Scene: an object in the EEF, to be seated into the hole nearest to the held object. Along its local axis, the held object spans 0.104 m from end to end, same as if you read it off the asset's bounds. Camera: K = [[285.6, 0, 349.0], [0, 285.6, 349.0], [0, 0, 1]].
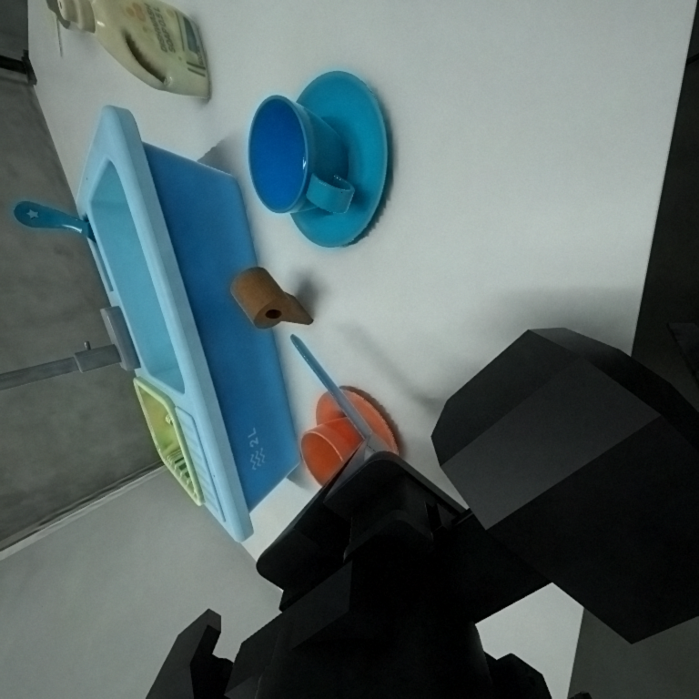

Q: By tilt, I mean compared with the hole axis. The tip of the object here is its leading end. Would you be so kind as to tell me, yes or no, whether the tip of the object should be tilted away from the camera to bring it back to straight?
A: No
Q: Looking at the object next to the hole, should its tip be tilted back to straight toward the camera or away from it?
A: Its tip should be tilted back toward the camera.
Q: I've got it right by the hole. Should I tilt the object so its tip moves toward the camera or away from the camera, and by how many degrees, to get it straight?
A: Tip toward the camera, 5°
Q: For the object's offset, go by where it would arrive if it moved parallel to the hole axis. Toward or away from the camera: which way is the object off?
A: Toward the camera
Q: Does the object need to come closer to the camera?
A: No.
